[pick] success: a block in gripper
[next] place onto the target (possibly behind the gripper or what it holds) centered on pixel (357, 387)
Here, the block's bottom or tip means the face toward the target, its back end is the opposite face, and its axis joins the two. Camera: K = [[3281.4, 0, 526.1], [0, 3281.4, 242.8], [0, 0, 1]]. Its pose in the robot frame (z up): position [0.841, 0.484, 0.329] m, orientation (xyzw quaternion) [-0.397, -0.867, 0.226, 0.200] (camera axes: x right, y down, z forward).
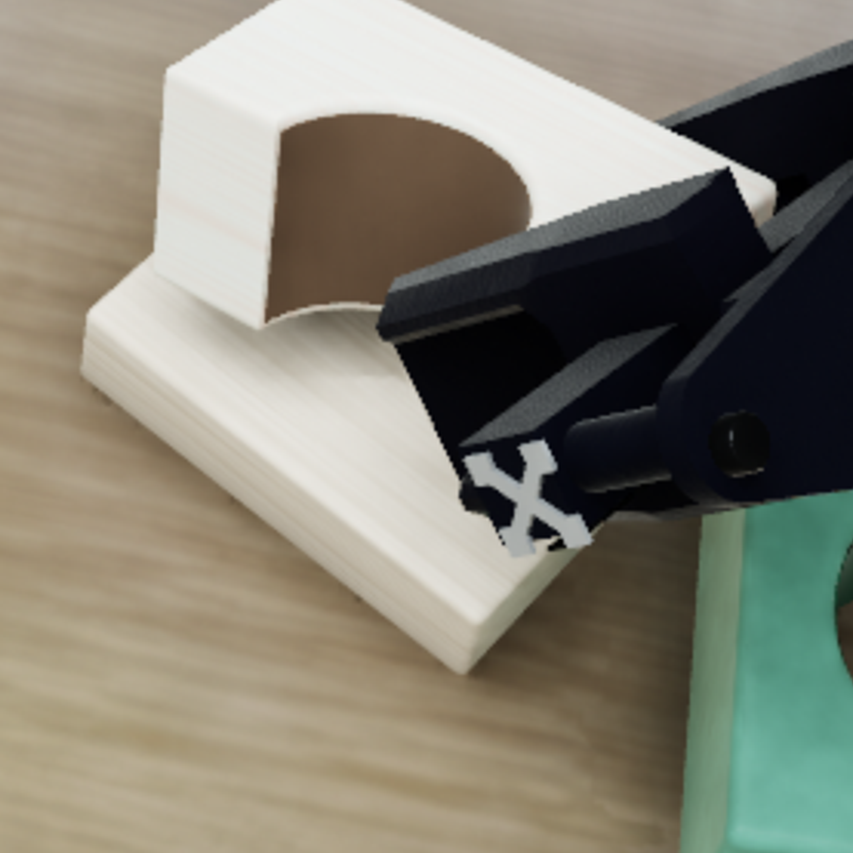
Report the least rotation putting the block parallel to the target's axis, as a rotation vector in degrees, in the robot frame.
[-14, 14, 0]
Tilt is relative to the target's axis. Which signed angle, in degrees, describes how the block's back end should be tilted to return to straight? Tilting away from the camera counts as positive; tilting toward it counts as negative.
-18°
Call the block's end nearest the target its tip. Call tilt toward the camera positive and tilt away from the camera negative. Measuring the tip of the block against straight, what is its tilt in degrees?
+18°
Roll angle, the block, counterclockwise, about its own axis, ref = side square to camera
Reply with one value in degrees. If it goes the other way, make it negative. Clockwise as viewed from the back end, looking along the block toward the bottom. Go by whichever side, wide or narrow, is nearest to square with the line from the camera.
-31
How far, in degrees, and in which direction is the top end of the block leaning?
6° to the left
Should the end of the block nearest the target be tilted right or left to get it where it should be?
left
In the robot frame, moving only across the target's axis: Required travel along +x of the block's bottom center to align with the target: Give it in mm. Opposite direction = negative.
+4.8
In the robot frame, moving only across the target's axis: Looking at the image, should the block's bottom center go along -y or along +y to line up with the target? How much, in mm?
6.6 mm -y
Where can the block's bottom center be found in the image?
x=445, y=335
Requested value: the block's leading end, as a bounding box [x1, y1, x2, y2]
[153, 170, 741, 522]
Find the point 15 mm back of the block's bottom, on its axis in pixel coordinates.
x=460, y=226
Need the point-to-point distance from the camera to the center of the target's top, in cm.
37.0 cm
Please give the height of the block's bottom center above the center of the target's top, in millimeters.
12.9
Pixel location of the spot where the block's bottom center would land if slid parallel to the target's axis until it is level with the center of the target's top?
x=429, y=396
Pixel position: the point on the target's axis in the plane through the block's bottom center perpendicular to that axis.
x=372, y=326
